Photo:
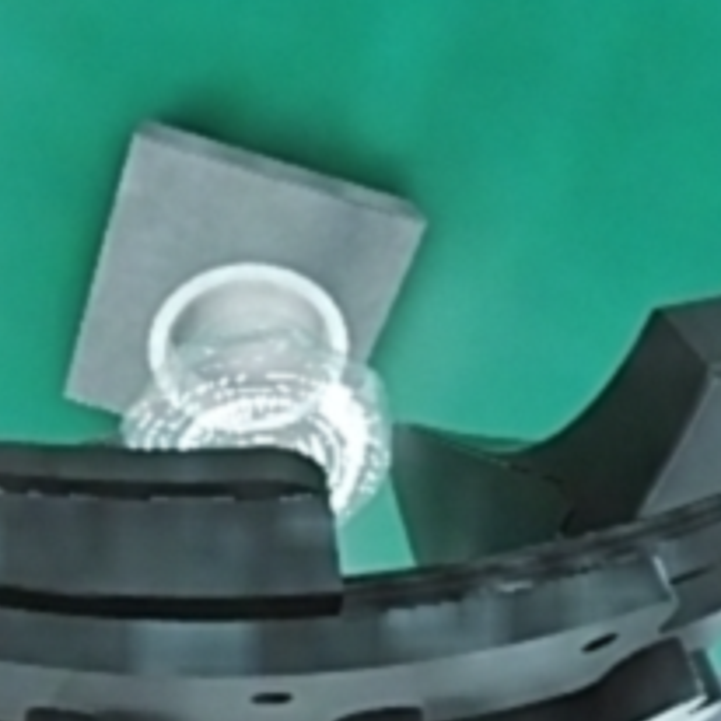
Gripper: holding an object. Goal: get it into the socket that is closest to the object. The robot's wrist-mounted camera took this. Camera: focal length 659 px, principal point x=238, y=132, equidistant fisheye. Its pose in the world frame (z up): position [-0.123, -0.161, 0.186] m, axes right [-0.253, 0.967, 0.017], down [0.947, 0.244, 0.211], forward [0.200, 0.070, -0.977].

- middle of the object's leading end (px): x=254, y=371
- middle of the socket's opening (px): x=248, y=354
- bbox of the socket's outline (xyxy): [164, 279, 331, 420]
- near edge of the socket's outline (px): x=243, y=279
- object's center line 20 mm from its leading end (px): x=257, y=412
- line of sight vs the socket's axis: 31°
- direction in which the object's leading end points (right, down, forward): [-0.02, -0.21, 0.98]
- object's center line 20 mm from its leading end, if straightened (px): x=257, y=412
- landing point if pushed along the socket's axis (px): x=253, y=360
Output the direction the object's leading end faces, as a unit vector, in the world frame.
[0.00, 0.00, -1.00]
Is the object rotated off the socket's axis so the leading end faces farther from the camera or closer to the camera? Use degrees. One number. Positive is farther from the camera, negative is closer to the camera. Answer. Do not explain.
0
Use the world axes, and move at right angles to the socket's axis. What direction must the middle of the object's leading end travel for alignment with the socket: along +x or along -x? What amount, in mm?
1.7 mm -x
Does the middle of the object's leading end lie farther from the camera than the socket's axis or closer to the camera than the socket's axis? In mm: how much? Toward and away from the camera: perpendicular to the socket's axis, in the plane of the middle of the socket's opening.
2.2 mm farther
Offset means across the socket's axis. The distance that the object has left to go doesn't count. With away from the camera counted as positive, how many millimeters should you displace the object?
-2.2 mm
